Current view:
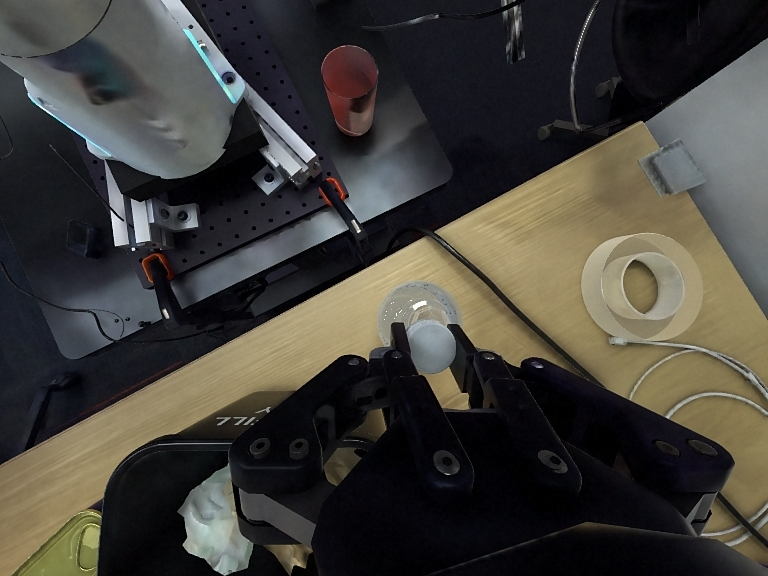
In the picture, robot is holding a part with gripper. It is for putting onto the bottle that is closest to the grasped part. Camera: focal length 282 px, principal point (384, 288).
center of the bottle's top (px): (431, 325)
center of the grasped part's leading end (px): (426, 344)
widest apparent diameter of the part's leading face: 51 px
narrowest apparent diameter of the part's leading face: 50 px
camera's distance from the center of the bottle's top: 17.2 cm
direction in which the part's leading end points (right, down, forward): [-0.04, 0.00, 1.00]
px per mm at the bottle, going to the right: 1.7
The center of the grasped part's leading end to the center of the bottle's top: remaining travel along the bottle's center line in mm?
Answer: Can't tell exactly from nearly end-on: probably 0 to 18 mm. A look from the side would help.
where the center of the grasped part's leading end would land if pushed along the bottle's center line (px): (424, 342)
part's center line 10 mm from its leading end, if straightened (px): (430, 346)
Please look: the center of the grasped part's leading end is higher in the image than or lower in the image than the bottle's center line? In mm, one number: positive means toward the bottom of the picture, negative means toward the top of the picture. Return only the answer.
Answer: 10
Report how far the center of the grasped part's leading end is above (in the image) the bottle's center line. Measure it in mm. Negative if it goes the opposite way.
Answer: -10
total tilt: 4 degrees
